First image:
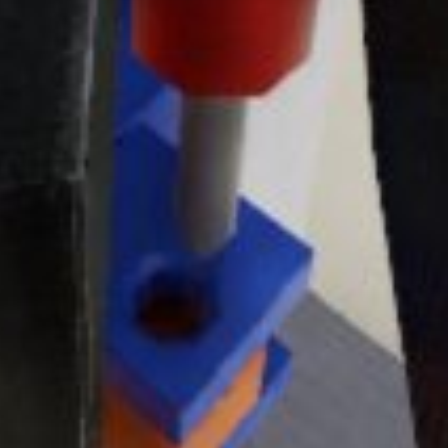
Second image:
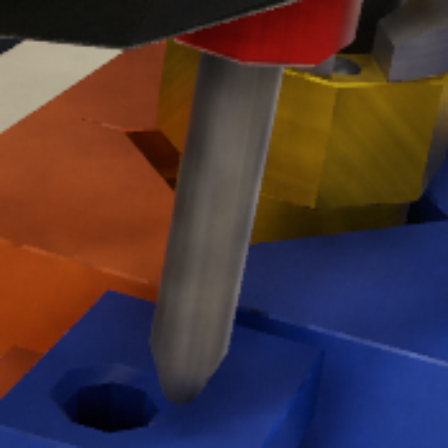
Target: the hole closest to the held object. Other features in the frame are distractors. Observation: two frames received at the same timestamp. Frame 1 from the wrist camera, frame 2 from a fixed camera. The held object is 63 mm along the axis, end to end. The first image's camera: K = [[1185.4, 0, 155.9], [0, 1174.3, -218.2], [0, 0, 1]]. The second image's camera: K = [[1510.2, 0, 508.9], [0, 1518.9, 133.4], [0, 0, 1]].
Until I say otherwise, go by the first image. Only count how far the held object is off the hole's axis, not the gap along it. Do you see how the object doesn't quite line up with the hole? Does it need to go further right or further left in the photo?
It needs to go further left.
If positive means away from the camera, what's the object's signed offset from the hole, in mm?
+4.9 mm
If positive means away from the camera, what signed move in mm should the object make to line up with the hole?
-4.9 mm
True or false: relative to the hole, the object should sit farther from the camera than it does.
False
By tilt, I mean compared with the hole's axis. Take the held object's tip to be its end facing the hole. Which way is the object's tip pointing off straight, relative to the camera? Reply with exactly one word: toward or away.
toward
